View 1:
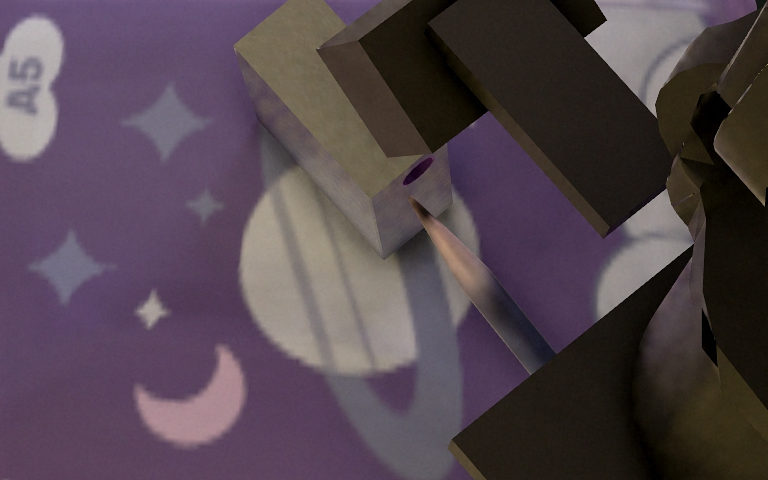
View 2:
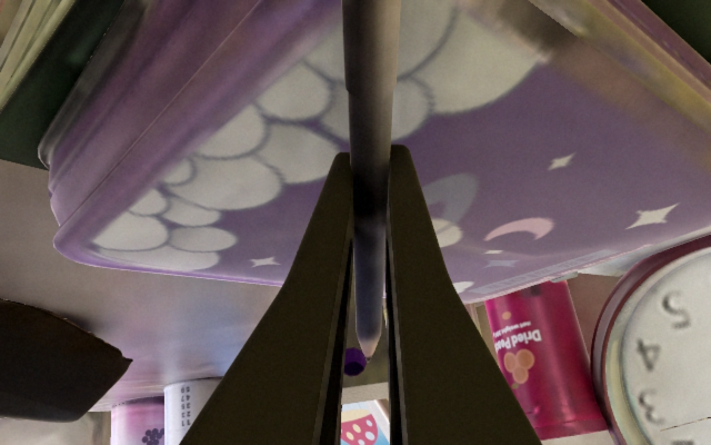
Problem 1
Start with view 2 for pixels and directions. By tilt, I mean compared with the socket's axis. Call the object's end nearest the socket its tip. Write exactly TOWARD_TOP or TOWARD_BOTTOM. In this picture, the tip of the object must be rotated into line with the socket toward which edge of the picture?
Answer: TOWARD_TOP

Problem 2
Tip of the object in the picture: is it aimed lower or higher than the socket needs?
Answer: lower

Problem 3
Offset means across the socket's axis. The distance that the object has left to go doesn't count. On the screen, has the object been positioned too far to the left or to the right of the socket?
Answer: It has been positioned too far to the right.

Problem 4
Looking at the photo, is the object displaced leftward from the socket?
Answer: No

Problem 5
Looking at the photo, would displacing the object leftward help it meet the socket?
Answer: Yes
